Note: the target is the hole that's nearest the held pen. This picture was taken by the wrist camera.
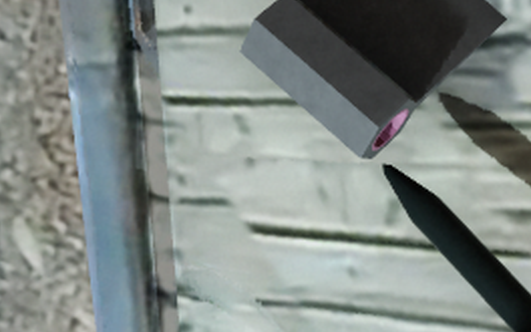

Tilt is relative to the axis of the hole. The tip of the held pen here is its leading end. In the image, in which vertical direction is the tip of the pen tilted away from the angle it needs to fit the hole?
Up
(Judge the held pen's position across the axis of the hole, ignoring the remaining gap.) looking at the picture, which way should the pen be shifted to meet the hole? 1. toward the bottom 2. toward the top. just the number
2
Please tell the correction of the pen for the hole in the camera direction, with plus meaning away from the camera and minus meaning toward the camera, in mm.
-9.0 mm
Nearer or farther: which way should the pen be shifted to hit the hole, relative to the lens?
Nearer
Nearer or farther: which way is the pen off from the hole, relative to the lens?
Farther
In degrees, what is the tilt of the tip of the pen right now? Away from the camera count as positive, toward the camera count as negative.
+10°
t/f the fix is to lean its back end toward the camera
false
